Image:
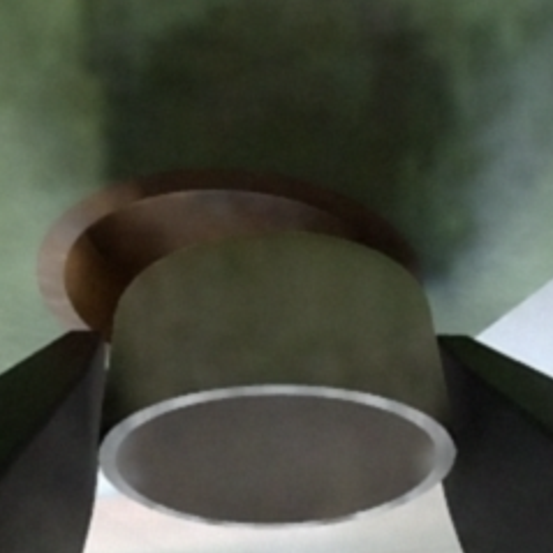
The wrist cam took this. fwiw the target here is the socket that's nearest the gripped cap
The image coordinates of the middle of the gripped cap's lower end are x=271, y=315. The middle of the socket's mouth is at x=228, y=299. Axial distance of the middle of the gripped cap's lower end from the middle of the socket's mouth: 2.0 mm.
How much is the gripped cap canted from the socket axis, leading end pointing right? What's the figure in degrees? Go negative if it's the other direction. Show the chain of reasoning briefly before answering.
Leading end at x=271, y=315
10 mm back along its center line: x=273, y=389
If it were straight, that would be at x=268, y=388
The difference has a component of 5.0 px right
At about 8.7 px/mm, that's 5.0 / 8.7 = 0.6 mm
Its back end leans asin(0.6 / 10) = 3° that way, so its leading end points left
Answer: -3

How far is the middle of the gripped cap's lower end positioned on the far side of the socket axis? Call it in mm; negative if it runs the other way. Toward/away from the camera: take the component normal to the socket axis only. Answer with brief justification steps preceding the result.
Leading end at x=271, y=315, socket at x=228, y=299
Gap along the axis ≈ 2.0 mm
Pushed straight in, it lands at x=272, y=301
Its miss has a component of 0.7 px to the near side
Scale that way ≈ 4.45 px/mm
Offset = 0.7 / 4.45 = 0.2 mm
Answer: -0.2

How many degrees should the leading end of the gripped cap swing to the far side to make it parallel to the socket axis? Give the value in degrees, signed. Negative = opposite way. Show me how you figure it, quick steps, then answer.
Leading end at x=271, y=315
10 mm back along its center line: x=273, y=389
If it were straight, that would be at x=268, y=388
The difference has a component of 0.8 px to the far side
At about 4.13 px/mm, that's 0.8 / 4.13 = 0.2 mm
Its back end leans asin(0.2 / 10) = 1° that way, so its leading end points to the near side
Answer: 1

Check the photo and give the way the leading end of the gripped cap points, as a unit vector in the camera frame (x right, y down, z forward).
[0.02, -0.78, 0.62]
